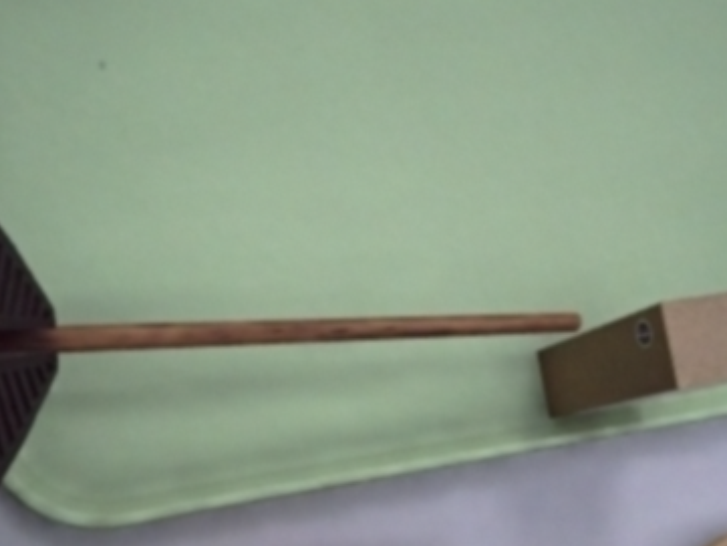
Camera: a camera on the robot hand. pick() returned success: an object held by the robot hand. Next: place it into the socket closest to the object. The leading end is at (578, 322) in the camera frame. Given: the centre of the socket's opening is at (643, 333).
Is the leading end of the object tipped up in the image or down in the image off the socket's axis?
down

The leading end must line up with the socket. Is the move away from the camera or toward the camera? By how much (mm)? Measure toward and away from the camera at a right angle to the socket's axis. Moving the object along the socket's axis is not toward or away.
8 mm toward

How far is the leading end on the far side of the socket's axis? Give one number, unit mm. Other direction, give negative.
+8

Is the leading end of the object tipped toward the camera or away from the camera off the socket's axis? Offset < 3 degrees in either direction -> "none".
none
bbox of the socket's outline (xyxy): [637, 321, 650, 345]
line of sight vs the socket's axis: 58 degrees
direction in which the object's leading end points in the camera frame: [0.95, -0.06, 0.32]
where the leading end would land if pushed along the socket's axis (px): (624, 315)
